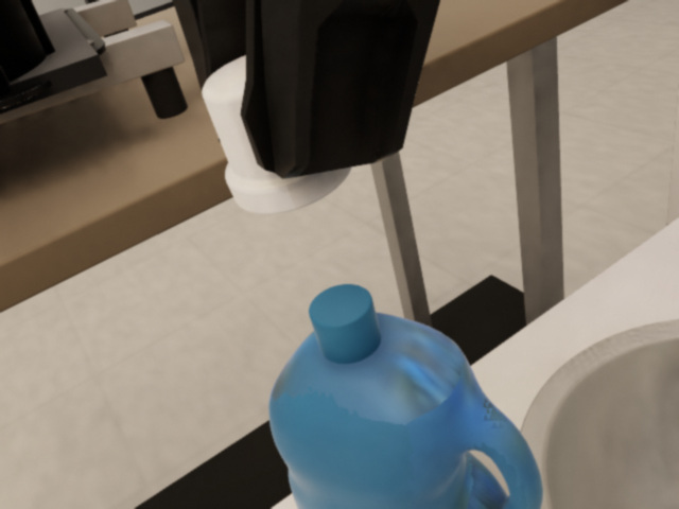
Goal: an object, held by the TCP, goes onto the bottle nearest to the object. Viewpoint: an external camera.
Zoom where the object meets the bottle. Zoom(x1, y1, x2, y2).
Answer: zoom(170, 120, 450, 400)
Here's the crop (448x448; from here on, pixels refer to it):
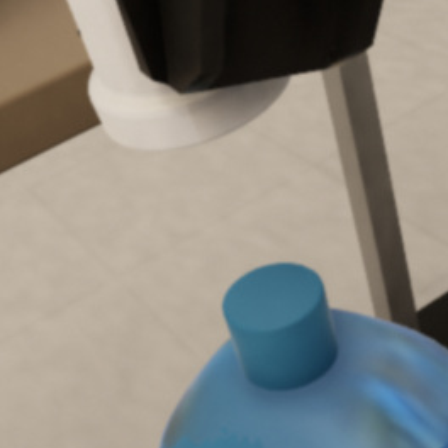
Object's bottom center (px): [198, 91]
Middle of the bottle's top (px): [271, 294]
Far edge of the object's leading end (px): [185, 47]
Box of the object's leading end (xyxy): [104, 37, 294, 154]
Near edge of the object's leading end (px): [213, 142]
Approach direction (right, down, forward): [0.22, 0.80, 0.55]
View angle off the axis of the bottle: 52°
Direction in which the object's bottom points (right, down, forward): [0.28, 0.75, 0.60]
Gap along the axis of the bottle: 35 mm
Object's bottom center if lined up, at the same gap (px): [210, 84]
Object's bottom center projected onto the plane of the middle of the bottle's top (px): [261, 301]
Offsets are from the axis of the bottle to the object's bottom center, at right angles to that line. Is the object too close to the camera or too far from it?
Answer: Too close
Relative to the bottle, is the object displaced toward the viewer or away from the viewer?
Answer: Toward the viewer
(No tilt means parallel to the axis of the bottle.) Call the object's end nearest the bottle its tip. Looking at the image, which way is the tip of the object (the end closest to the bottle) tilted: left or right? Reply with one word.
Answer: right
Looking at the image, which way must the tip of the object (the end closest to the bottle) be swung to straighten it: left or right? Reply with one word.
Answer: left
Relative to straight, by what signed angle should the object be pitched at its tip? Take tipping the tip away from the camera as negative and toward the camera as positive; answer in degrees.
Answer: +3°
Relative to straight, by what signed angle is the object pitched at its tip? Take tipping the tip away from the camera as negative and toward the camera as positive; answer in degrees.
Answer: -3°
